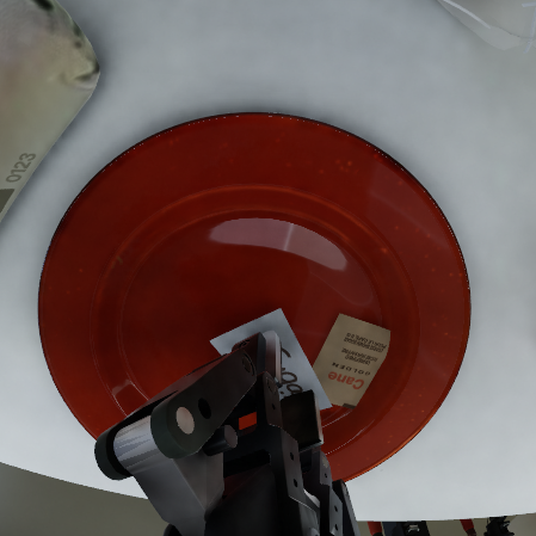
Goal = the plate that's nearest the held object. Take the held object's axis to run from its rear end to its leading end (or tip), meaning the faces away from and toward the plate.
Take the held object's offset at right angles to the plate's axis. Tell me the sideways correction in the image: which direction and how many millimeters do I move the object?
Left, 12.3 mm

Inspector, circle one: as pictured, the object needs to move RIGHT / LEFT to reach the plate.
Left

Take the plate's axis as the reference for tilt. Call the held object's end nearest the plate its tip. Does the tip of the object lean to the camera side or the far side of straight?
It leans to the camera side, by 5°.

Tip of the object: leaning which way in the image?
Right

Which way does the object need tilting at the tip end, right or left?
Left

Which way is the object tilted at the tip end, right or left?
Right
